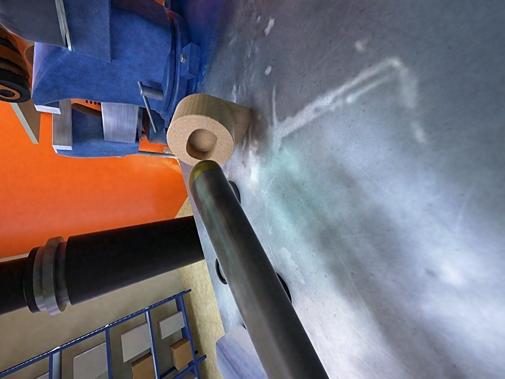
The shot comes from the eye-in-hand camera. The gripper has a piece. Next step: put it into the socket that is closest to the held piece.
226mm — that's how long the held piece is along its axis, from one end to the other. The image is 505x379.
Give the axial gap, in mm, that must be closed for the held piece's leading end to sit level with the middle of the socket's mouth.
28.1 mm
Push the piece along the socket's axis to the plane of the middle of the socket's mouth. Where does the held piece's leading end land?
[205, 148]
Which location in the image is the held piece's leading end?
[202, 173]
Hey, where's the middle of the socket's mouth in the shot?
[201, 145]
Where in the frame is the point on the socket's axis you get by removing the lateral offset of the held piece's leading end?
[198, 170]
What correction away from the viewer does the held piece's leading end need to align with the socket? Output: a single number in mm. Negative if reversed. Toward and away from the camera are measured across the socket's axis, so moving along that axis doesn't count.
-1.5
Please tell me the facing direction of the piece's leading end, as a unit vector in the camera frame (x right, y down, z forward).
[-0.46, -0.75, 0.47]
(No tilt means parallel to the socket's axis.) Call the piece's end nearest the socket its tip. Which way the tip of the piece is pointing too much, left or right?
It points too much to the left.
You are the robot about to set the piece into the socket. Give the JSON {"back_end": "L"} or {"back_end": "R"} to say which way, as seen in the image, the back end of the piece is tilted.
{"back_end": "R"}
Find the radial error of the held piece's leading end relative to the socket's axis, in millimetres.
3.5 mm
